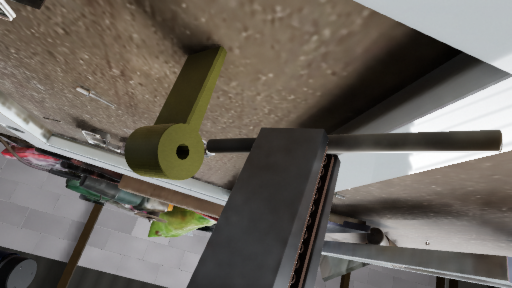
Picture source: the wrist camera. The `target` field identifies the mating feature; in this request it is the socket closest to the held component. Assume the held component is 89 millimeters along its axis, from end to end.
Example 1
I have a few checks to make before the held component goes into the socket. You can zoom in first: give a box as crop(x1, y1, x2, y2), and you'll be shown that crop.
crop(130, 70, 270, 210)
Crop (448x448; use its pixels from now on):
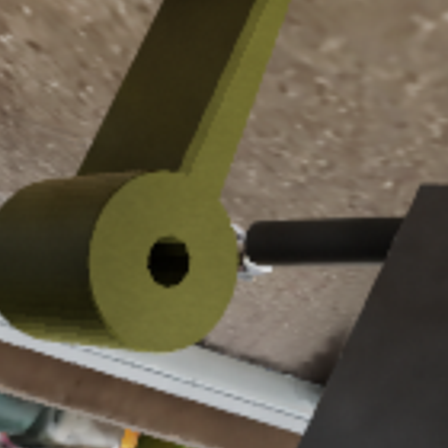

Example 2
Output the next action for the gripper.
Tilt the held component's rear end 8° to the near side, pivoting on its leading end. Move the held component 2 mm toward the bottom of the picture and 3 mm to the far side. Then push it straight in.

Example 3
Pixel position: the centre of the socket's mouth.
x=169, y=261

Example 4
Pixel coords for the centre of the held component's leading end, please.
x=257, y=243

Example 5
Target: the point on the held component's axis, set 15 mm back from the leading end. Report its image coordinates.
x=358, y=241

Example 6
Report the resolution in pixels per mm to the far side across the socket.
5.9

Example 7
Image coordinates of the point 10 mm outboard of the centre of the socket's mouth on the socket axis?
x=215, y=262

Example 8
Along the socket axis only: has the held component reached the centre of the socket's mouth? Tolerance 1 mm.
no

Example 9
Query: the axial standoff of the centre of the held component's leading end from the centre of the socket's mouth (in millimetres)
21 mm

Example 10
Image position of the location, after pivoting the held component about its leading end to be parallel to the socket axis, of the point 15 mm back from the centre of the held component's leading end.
x=347, y=243

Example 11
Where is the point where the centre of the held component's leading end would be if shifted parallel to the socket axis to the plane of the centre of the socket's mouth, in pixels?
x=153, y=244
